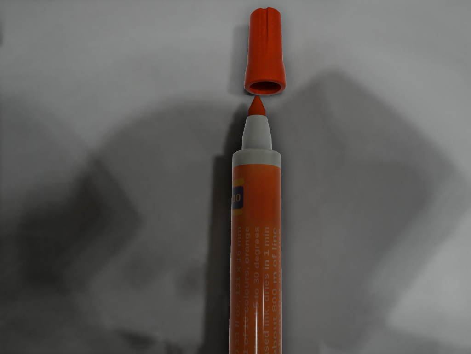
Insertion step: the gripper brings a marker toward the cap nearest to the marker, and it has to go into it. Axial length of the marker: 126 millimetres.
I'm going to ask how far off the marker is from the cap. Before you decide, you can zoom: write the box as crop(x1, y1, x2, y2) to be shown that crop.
crop(200, 60, 310, 170)
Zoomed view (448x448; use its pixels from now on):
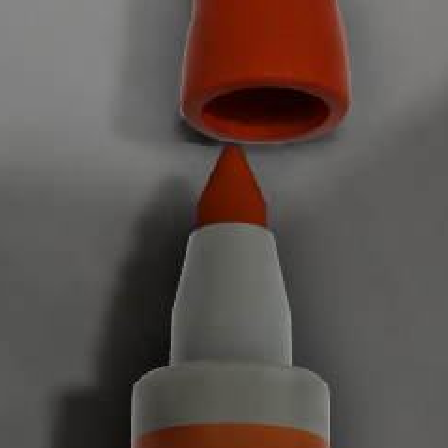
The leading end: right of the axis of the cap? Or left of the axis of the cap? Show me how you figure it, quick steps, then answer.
Leading end at [232, 145], cap at [265, 113]
Gap along the axis ≈ 2.9 mm
Pushed straight in, it lands at [232, 113]
Its miss has a component of 32.4 px left
Scale that way ≈ 11.53 px/mm
Offset = 32.4 / 11.53 = 2.8 mm
Answer: left
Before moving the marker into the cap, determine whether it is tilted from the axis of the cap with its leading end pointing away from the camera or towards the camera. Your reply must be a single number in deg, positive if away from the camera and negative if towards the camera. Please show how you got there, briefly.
If it were straight, the marker would be seen about 68° from end-on
It's seen about 65° from end-on
Its tail end leans 68 - 65 = 3° towards the camera, so its leading end points away from the camera
Answer: 3
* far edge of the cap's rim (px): [264, 138]
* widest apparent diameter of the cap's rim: 129 px
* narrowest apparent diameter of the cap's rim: 51 px
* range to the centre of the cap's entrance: 13.2 cm
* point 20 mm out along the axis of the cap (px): [263, 337]
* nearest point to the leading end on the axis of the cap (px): [264, 145]
